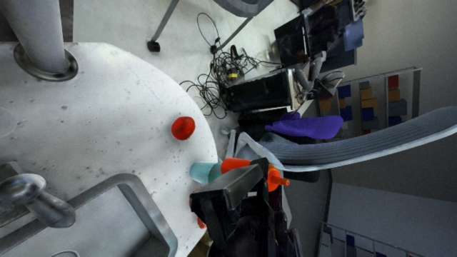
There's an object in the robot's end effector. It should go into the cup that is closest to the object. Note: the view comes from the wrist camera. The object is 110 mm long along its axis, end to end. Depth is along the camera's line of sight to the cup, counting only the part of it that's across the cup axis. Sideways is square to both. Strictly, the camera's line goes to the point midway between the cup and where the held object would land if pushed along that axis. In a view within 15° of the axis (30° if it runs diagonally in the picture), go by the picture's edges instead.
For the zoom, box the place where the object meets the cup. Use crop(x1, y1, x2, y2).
crop(170, 100, 310, 240)
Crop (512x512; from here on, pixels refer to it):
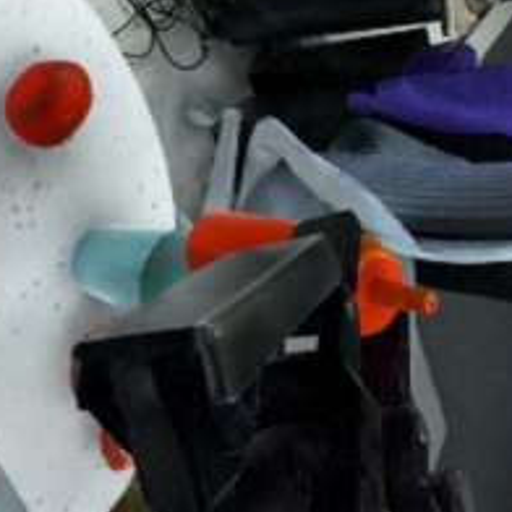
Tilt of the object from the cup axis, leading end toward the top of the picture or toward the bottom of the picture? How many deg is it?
up, 8 deg
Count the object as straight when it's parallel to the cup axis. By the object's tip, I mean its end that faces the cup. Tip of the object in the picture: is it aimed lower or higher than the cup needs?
higher
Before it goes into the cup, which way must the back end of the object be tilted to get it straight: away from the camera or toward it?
The back end must be tilted 15° away from the camera.
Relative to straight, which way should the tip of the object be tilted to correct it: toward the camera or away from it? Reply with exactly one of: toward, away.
toward
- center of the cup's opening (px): [175, 279]
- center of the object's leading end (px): [216, 246]
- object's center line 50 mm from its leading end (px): [283, 274]
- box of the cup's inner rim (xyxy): [139, 232, 207, 328]
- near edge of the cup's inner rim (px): [140, 272]
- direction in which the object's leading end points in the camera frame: [-0.51, 0.02, 0.86]
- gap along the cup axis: 24.4 mm
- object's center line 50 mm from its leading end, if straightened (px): [308, 262]
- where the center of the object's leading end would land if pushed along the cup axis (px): [180, 239]
